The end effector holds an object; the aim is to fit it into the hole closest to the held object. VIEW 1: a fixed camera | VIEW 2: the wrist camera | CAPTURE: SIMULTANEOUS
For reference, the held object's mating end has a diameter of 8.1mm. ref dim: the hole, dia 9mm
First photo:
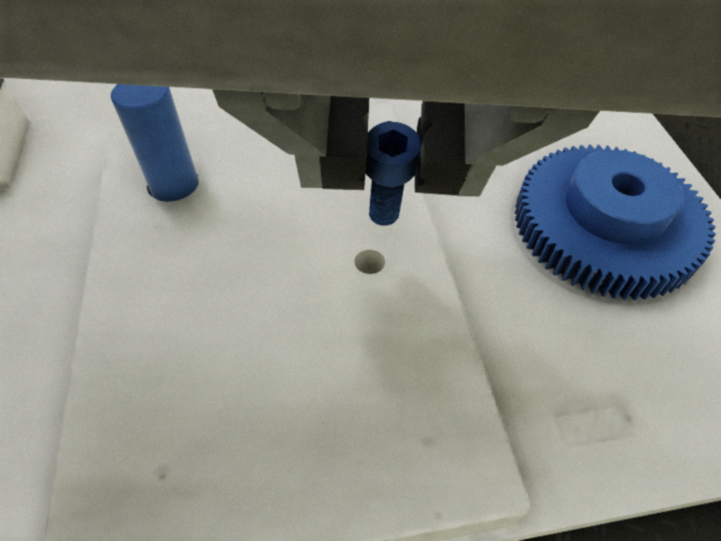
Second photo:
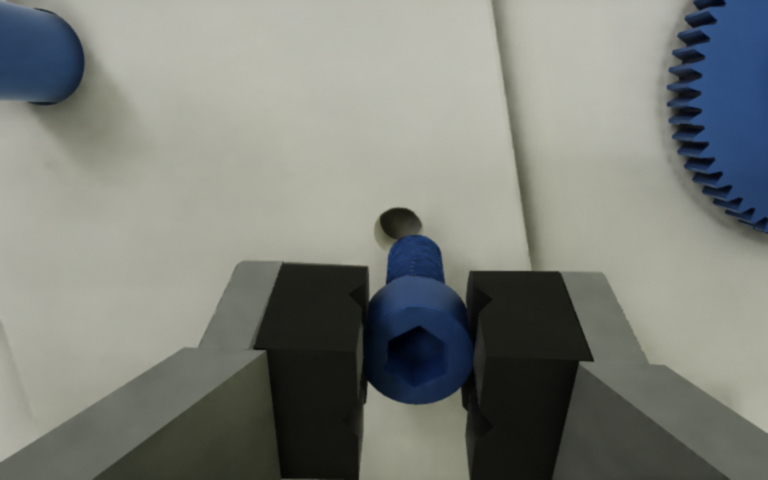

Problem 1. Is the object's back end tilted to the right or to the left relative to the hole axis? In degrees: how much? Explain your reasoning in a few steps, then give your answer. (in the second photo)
Leading end at (414, 257)
20 mm back along its center line: (416, 321)
If it were straight, that would be at (412, 297)
The difference has a component of 3.8 px to the right
At about 8.31 px/mm, that's 3.8 / 8.31 = 0.5 mm
Its back end leans asin(0.5 / 20) = 1° that way, so its leading end points to the left
Answer: right, 1 deg
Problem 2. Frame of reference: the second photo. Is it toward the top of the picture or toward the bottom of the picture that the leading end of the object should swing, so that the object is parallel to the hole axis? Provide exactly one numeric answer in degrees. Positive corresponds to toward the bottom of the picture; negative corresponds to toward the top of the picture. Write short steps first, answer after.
Leading end at (414, 257)
20 mm back along its center line: (416, 321)
If it were straight, that would be at (412, 297)
The difference has a component of 25.4 px toward the bottom of the picture
At about 7.92 px/mm, that's 25.4 / 7.92 = 3.2 mm
Its back end leans asin(3.2 / 20) = 9° that way, so its leading end points toward the top of the picture
Answer: 9
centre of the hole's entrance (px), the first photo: (369, 261)
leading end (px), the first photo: (384, 213)
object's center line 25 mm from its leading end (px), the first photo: (391, 151)
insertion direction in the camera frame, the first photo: [-0.01, 0.60, 0.80]
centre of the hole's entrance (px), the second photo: (398, 231)
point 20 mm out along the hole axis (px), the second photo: (393, 256)
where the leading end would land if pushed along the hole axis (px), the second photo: (416, 231)
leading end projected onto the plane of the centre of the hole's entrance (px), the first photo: (380, 261)
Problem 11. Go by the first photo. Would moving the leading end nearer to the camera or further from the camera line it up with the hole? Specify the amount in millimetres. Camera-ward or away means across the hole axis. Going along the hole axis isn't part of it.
nearer, 0.3 mm
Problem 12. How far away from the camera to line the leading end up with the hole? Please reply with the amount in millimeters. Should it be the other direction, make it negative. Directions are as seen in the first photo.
-0.3
